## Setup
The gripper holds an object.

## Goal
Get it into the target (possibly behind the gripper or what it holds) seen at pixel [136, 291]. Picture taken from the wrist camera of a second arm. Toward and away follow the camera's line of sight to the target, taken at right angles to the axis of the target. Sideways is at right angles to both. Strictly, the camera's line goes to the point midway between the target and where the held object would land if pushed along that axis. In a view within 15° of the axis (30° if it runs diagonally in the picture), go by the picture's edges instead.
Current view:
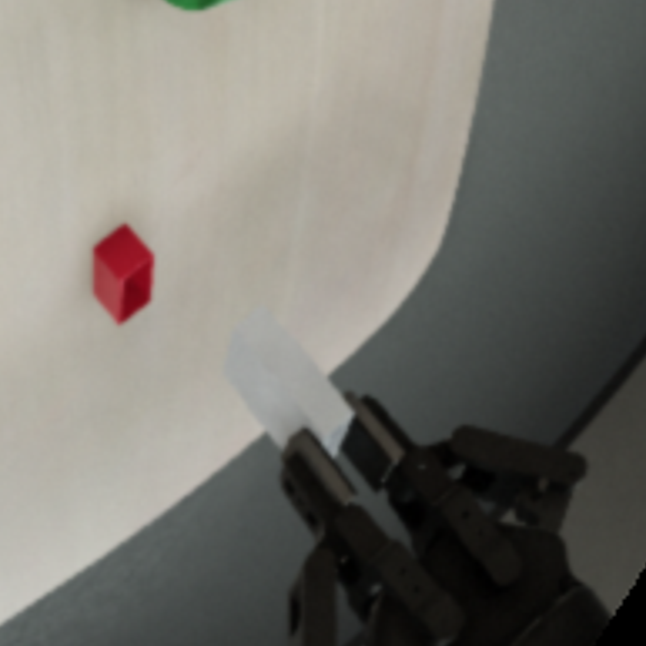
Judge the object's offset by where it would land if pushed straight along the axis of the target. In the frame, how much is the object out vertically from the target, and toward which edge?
18.2 mm, toward the top edge

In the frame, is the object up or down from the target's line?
It's up from the line in the frame.

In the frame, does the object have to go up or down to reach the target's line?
It has to go down in the frame.
